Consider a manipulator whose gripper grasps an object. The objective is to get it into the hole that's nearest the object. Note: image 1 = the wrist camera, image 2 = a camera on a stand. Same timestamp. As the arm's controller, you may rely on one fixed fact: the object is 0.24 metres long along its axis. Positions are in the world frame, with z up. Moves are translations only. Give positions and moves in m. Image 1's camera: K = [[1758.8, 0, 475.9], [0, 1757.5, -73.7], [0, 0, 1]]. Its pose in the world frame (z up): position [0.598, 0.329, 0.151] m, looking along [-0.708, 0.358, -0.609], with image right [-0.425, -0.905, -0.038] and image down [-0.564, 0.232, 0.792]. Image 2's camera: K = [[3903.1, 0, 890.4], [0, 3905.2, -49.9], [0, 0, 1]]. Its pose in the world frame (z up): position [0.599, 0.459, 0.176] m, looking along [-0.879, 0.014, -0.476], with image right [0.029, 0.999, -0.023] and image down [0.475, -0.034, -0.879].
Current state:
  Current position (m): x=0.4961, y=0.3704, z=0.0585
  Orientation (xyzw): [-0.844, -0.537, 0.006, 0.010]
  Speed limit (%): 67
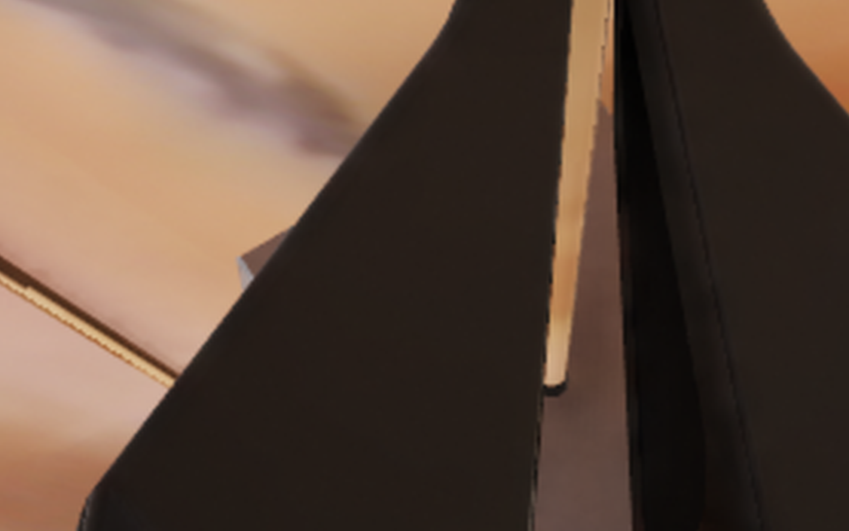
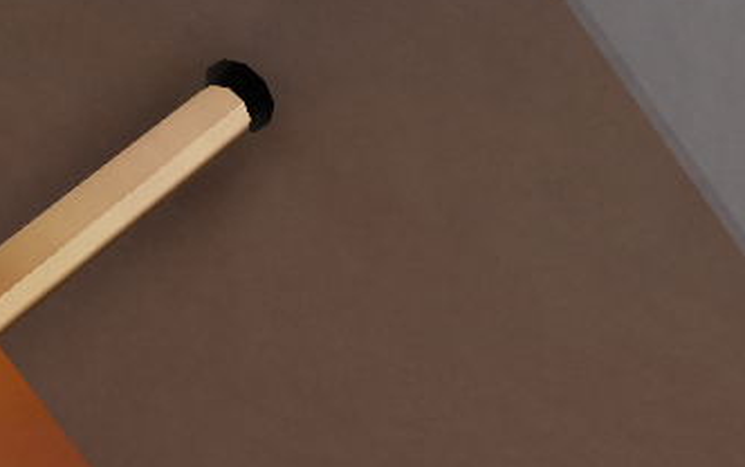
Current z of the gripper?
0.0585

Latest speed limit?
67%
